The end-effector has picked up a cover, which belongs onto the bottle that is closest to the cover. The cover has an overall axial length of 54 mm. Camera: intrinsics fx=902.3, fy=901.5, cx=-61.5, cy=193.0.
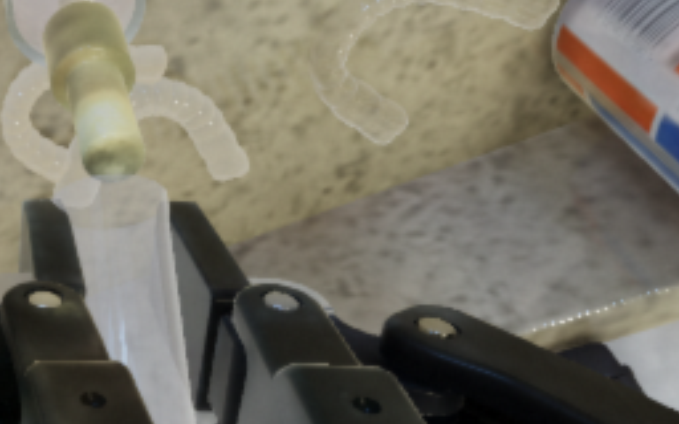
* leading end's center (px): x=108, y=203
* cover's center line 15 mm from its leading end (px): x=115, y=277
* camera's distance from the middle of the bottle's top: 17.5 cm
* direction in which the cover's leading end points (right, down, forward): [0.01, -0.87, 0.50]
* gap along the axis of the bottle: 9 mm
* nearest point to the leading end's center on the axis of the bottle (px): x=122, y=191
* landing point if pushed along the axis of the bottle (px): x=101, y=172
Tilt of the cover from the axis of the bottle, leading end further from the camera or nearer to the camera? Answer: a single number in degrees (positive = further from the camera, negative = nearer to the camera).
-21
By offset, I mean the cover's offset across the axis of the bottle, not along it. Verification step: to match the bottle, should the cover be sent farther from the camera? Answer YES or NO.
NO
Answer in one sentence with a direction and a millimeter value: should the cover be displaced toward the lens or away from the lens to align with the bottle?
It should be displaced 2 mm toward the lens.
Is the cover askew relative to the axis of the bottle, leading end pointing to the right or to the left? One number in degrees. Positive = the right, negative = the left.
7
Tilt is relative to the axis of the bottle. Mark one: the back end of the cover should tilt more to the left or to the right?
right
